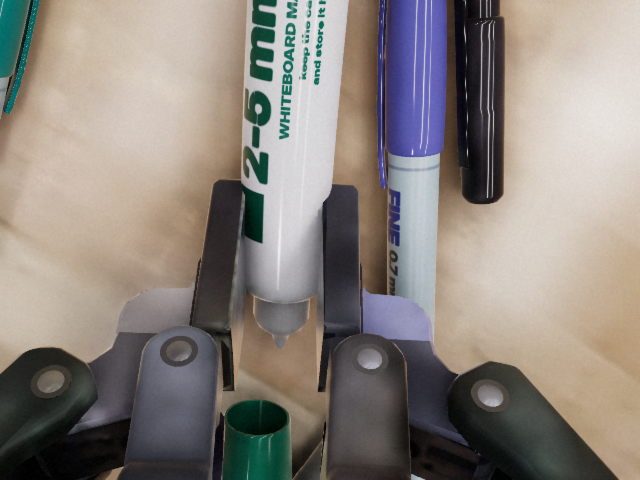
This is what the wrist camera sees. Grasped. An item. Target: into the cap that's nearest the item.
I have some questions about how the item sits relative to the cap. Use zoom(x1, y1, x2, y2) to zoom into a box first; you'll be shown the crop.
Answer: zoom(90, 90, 480, 480)
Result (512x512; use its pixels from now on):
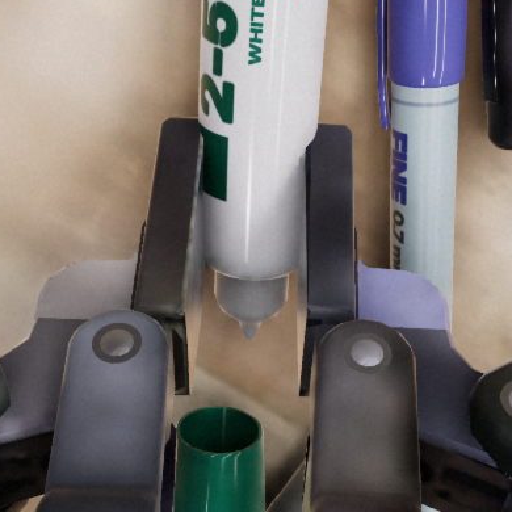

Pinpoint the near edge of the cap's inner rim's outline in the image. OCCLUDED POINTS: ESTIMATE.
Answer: [217, 453]

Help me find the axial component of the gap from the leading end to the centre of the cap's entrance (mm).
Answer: 20

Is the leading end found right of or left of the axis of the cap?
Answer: Right

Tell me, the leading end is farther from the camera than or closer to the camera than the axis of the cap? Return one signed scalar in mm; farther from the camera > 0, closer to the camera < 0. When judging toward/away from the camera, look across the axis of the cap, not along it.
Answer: -3

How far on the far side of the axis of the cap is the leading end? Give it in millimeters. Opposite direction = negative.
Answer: -3

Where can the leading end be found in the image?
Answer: [249, 337]

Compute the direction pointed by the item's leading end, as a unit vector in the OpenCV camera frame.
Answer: [-0.07, 0.90, 0.42]

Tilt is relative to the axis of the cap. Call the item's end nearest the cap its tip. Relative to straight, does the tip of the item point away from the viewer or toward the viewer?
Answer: away

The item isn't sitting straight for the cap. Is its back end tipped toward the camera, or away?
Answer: Toward

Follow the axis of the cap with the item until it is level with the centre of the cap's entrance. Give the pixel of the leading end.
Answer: [241, 440]

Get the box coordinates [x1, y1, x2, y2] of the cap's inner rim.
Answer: [179, 407, 259, 453]

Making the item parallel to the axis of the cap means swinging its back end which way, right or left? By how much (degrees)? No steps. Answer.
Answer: 1° right

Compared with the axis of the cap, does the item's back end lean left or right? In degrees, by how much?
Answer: 1° left

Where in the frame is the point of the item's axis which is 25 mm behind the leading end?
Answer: [257, 202]
